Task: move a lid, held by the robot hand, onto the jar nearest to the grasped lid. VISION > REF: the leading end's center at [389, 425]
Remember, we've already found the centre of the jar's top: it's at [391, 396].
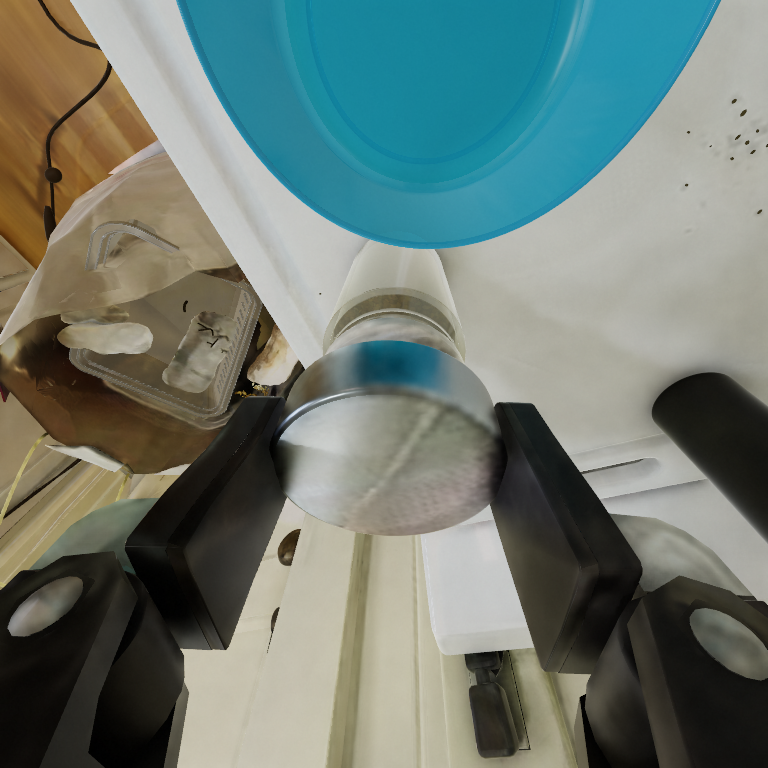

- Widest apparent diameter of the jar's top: 153 px
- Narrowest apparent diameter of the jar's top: 122 px
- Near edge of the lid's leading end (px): [392, 338]
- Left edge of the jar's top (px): [315, 393]
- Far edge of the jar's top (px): [389, 450]
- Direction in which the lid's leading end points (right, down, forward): [0.05, -0.63, 0.77]
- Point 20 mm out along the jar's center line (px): [389, 456]
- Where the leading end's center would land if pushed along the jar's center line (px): [390, 391]
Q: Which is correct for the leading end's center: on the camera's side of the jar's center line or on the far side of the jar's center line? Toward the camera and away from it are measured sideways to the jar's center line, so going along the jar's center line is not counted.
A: Camera's side
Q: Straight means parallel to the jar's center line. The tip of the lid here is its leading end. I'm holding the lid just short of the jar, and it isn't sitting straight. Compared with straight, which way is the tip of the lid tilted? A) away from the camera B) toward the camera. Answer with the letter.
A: B
